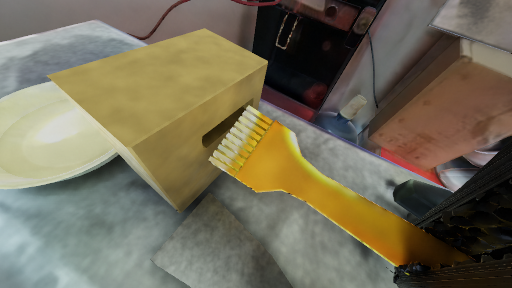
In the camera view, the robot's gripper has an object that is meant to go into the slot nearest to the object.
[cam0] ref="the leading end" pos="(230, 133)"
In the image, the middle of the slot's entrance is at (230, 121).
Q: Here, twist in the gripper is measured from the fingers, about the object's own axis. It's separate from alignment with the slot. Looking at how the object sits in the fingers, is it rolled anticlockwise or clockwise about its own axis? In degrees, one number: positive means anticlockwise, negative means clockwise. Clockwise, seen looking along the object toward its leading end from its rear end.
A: 22
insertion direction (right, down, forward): [-0.80, -0.55, 0.25]
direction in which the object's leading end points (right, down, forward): [-0.81, -0.51, 0.30]
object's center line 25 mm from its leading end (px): (275, 162)

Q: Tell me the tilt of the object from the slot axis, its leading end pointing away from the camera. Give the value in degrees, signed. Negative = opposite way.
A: 3

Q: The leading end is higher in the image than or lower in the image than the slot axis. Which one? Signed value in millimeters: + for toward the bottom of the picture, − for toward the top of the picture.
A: 5

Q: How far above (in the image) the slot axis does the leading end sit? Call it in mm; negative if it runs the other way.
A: -5

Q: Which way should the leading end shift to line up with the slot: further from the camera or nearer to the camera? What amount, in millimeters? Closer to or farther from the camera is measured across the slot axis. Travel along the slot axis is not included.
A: further, 1 mm
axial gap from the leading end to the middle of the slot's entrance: 4 mm

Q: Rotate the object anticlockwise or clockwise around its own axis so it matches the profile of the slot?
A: clockwise

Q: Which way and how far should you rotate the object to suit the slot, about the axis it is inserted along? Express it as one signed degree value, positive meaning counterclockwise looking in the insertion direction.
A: -26°
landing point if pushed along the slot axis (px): (224, 129)

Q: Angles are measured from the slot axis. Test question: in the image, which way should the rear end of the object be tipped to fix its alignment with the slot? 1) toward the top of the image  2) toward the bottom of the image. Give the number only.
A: 2

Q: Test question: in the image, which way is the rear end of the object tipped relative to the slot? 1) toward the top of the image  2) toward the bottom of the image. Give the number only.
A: 1
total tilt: 4 degrees
